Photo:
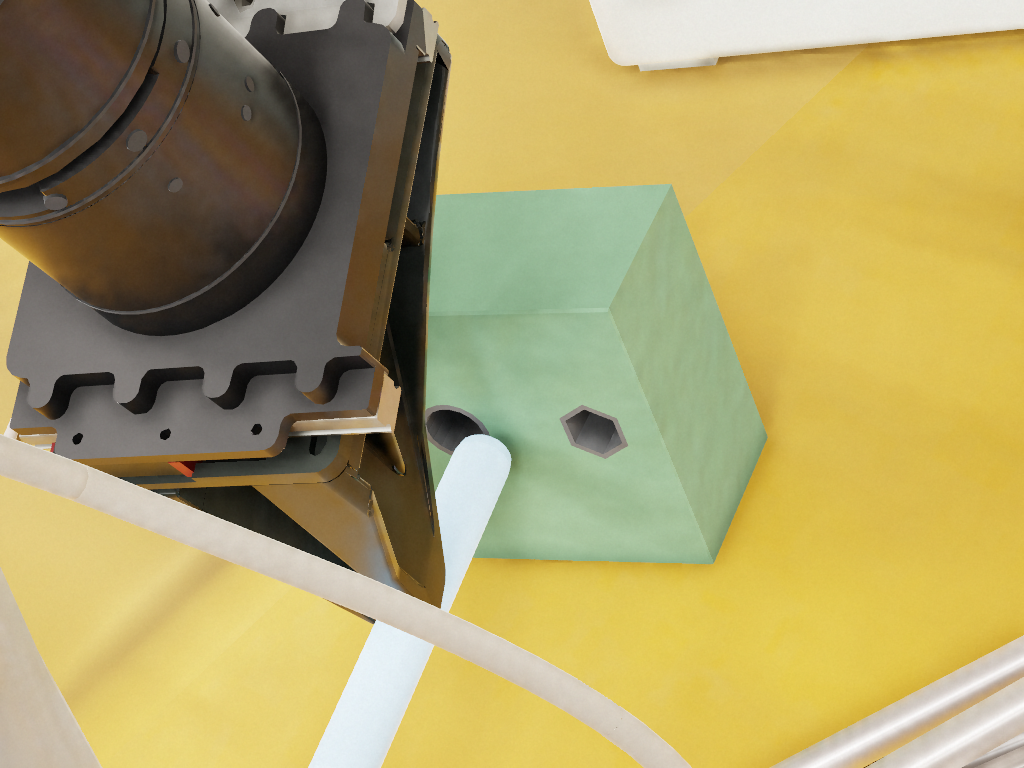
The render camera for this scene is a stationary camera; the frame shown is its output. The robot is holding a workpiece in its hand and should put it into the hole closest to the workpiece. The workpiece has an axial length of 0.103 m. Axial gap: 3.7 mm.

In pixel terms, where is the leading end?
(486, 450)
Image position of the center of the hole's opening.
(455, 431)
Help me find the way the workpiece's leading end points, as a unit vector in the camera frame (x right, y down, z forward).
[0.30, -0.68, 0.67]
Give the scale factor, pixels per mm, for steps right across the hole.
4.4
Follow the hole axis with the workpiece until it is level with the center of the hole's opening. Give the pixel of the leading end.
(492, 439)
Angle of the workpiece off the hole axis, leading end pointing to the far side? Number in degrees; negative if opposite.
2
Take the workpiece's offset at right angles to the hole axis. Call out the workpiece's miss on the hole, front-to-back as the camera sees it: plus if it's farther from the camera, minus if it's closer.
-3.7 mm
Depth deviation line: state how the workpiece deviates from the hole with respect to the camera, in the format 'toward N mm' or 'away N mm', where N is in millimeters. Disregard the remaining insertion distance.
toward 3.7 mm
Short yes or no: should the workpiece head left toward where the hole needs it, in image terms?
Yes
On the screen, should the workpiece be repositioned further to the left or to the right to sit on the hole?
It should be repositioned further to the left.
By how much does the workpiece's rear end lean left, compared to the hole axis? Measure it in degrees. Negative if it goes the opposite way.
-3
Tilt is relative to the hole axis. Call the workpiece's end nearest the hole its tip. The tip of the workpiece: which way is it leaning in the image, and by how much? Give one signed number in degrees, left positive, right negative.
3°
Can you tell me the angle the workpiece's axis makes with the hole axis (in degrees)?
3
